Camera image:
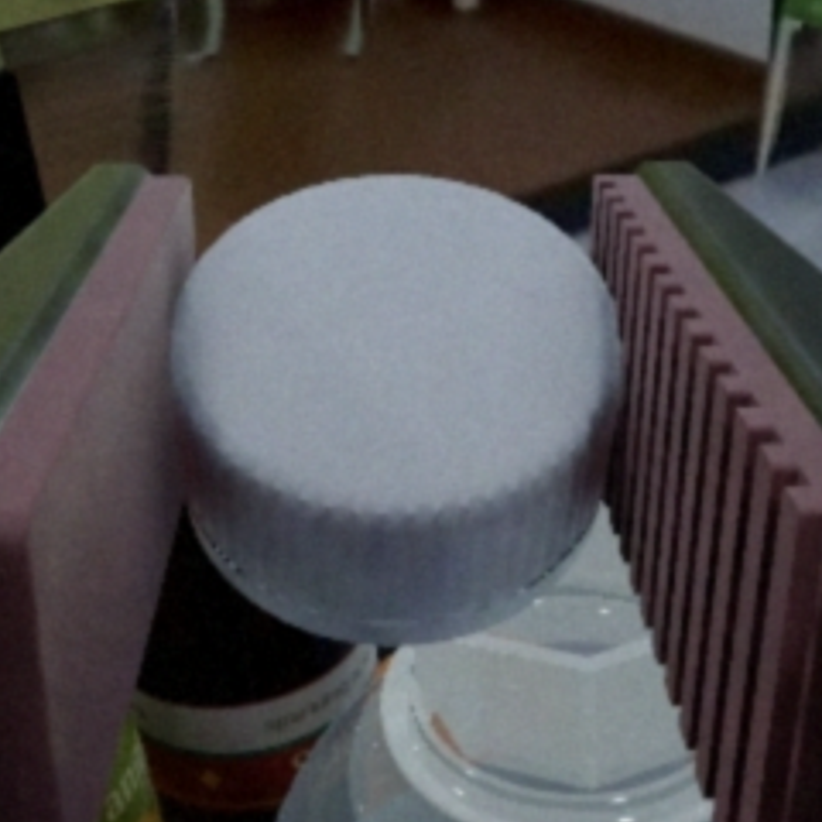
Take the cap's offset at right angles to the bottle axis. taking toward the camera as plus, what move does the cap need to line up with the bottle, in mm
+2 mm
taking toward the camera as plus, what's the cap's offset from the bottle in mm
-2 mm
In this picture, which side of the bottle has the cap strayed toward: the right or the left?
It has strayed toward the left.
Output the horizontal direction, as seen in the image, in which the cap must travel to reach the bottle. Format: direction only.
right
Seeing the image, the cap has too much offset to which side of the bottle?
The left
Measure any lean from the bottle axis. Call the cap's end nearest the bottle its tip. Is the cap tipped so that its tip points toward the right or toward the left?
Its tip points toward the left.
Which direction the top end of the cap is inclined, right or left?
It is inclined to the right.
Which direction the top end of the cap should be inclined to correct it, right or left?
It should be inclined to the left.
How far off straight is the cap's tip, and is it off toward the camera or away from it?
19.3°, away from the camera
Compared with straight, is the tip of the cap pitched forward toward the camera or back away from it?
The tip is pitched back away from the camera.
